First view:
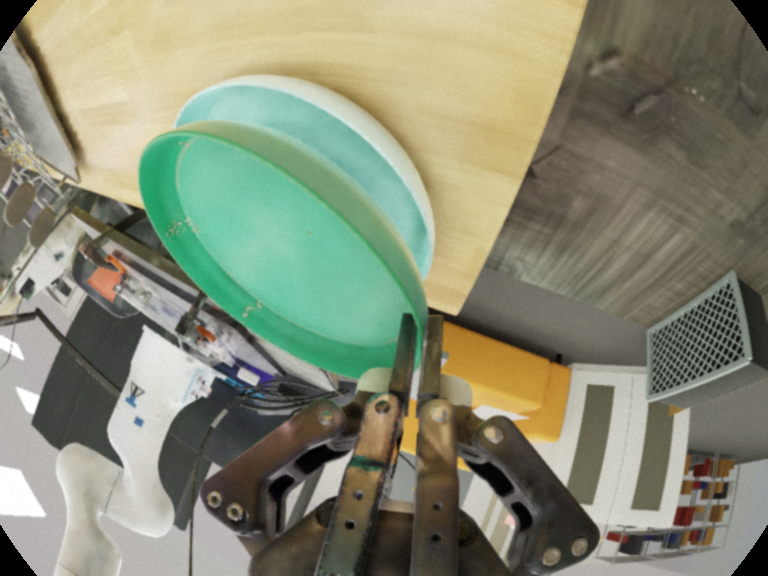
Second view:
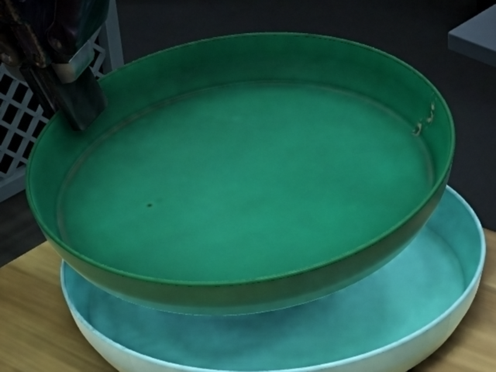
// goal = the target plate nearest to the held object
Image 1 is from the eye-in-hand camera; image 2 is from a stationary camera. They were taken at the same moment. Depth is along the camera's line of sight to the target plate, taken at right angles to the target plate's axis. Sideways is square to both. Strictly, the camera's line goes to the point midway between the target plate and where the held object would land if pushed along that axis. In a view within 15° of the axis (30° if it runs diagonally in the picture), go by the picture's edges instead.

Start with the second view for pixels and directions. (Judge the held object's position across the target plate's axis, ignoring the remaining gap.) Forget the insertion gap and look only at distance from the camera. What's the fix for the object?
Move it toward the camera.
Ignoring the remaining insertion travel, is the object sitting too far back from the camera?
Yes.
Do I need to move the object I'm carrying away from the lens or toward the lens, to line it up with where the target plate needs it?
I need to move it toward the lens.
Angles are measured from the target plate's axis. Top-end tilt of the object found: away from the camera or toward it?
The top end is tilted 6.4° toward the camera.
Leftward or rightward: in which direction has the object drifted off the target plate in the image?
Leftward
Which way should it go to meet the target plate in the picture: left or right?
Right
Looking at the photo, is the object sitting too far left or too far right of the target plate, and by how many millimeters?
Too far left, 9.3 mm
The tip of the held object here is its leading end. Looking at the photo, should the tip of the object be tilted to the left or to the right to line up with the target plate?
To the left.
